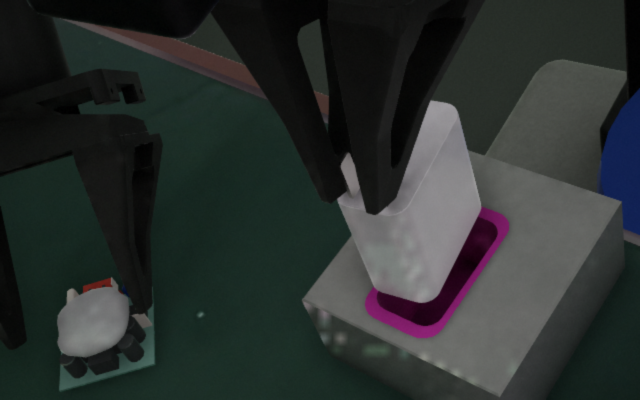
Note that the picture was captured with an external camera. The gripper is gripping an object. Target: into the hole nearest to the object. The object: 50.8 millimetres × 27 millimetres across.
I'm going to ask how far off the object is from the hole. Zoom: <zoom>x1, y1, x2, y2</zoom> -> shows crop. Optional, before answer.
<zoom>340, 170, 560, 390</zoom>
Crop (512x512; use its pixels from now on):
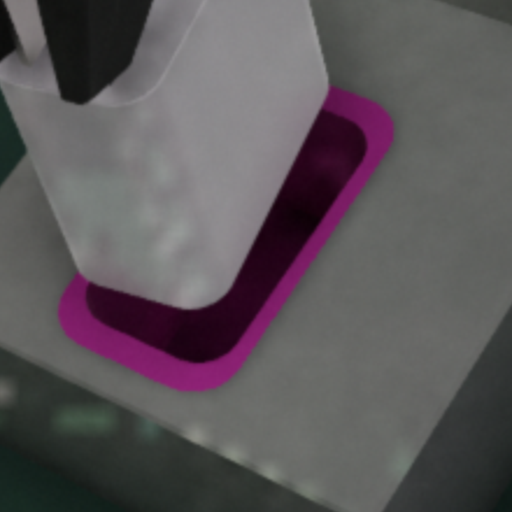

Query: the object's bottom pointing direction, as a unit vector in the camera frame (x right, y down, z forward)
[0.28, 0.63, 0.73]

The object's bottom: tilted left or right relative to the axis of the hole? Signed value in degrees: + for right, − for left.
1

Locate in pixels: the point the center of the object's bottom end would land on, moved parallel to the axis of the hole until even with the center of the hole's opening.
[211, 196]

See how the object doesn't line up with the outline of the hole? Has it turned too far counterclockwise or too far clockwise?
counterclockwise

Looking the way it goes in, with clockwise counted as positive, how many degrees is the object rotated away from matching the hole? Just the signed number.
-8

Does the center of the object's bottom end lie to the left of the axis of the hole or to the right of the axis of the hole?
left

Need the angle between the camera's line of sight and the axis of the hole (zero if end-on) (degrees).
37

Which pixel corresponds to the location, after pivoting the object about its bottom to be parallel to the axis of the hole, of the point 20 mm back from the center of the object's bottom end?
[180, 93]

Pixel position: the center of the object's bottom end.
[203, 170]

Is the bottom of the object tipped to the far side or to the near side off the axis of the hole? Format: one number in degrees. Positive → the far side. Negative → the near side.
-1

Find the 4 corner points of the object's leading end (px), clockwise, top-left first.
[192, 36], [341, 68], [216, 319], [61, 275]

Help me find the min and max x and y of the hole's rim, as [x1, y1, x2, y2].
[69, 77, 382, 376]

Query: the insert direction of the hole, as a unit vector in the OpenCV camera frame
[0.27, 0.63, 0.73]

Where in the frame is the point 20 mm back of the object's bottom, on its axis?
[177, 93]

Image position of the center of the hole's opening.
[227, 219]

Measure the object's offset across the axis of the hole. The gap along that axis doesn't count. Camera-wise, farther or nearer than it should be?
Farther

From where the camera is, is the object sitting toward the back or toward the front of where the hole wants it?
back
